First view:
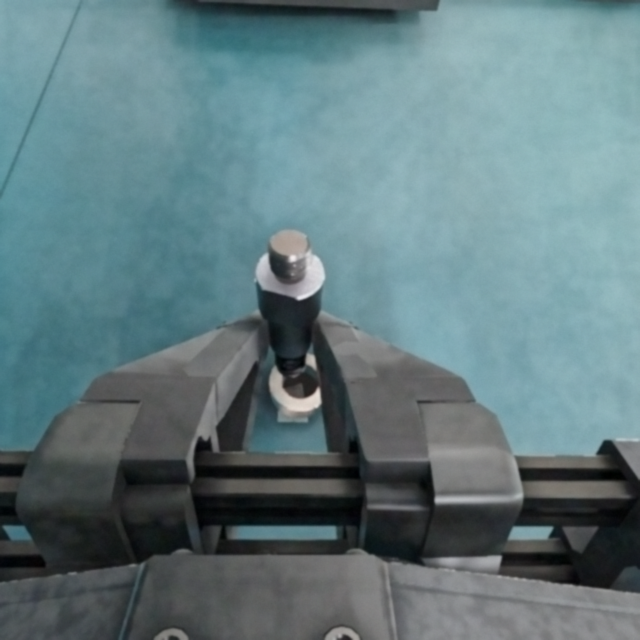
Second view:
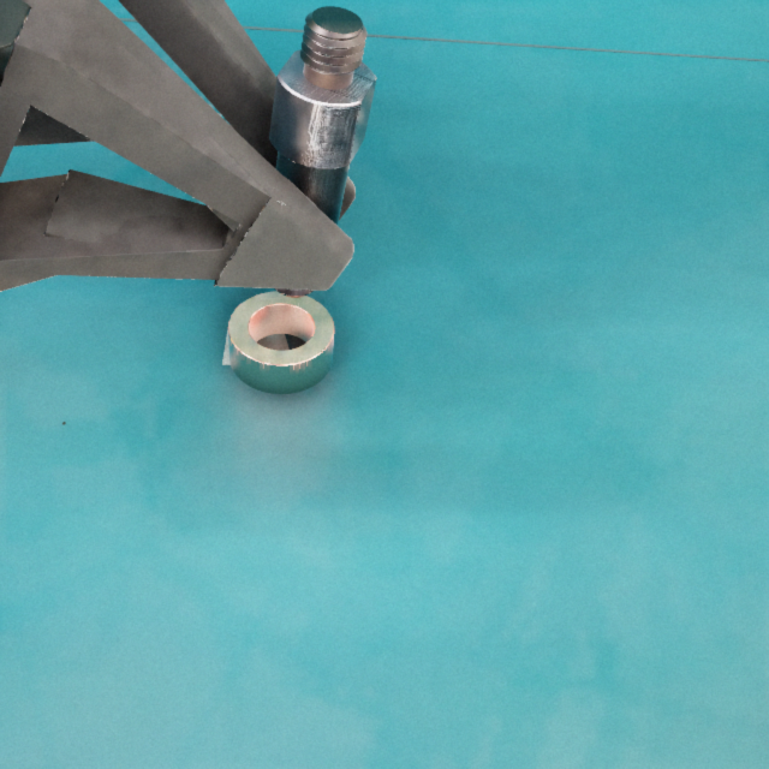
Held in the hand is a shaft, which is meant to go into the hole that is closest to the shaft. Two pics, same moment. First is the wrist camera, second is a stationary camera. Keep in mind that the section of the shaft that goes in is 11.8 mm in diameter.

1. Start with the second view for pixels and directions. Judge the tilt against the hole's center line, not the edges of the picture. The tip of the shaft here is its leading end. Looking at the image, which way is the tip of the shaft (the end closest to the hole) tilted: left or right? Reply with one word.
left
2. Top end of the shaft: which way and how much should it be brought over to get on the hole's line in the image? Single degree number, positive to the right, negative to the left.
-6°
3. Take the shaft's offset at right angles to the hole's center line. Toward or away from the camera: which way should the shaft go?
Toward the camera
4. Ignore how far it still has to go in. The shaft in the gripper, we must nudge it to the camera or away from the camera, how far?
To the camera, 3.6 mm.
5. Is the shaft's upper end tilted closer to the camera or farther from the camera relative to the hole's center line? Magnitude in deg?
0 deg
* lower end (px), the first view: [291, 366]
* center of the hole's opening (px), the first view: [300, 380]
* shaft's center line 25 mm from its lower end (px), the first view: [290, 330]
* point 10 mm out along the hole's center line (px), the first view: [300, 371]
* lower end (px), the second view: [291, 283]
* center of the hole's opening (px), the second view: [281, 326]
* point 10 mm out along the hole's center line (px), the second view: [281, 295]
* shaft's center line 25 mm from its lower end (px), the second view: [305, 198]
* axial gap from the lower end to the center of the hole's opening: 10.4 mm
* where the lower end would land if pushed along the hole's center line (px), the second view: [290, 316]
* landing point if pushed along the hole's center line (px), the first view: [291, 376]
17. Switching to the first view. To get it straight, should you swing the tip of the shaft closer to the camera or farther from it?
farther
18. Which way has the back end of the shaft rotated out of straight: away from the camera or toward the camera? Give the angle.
Away from the camera, 6°
